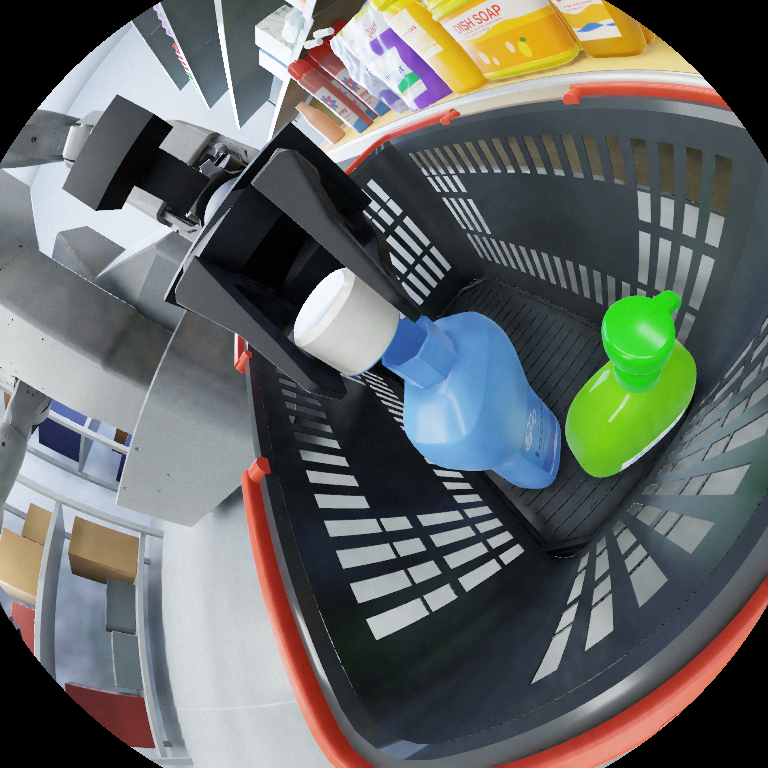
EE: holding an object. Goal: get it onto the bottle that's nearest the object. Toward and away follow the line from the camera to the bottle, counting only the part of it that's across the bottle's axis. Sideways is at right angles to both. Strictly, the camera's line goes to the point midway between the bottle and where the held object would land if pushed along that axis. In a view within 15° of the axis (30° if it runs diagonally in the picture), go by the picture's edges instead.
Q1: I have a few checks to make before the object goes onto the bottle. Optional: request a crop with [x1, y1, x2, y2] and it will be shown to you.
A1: [270, 250, 480, 460]
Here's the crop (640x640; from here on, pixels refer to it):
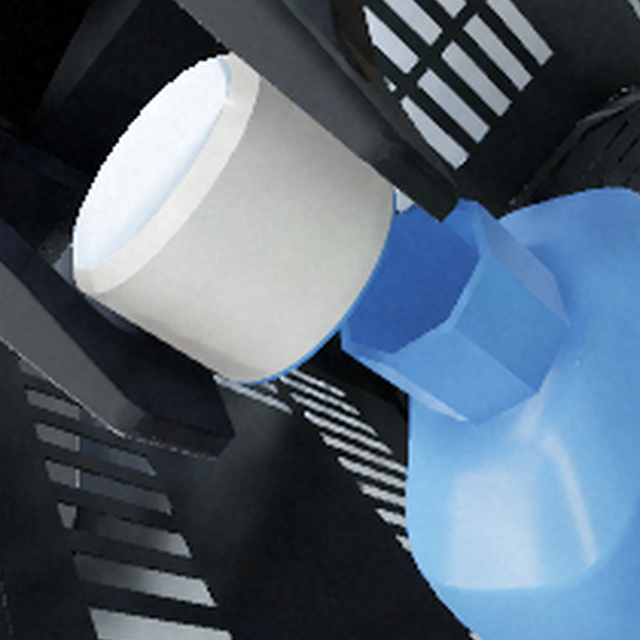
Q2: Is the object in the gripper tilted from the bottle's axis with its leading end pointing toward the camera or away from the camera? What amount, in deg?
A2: Toward, 3°
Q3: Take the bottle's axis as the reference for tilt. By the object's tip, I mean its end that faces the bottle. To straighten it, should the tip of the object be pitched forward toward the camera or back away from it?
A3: The tip should be pitched back away from the camera.
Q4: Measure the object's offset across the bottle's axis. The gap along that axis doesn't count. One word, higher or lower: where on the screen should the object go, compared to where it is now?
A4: higher
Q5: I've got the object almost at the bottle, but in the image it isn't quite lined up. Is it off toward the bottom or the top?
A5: bottom
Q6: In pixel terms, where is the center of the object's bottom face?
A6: [298, 266]
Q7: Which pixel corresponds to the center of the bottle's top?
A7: [408, 276]
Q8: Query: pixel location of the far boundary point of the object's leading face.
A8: [254, 230]
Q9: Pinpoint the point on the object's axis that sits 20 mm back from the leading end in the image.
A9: [158, 167]
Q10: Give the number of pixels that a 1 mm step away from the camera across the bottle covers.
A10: 5.1
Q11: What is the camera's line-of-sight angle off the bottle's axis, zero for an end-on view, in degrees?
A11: 52°
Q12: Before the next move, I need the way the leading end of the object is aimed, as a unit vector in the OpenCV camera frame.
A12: [0.68, 0.43, 0.59]
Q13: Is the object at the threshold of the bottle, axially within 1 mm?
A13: No
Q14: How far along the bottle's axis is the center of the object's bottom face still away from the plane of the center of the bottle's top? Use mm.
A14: 13.9 mm
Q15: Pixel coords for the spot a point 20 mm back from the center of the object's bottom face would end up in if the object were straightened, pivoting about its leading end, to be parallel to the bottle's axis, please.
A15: [160, 170]
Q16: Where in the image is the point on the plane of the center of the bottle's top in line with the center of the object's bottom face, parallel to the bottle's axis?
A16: [378, 323]
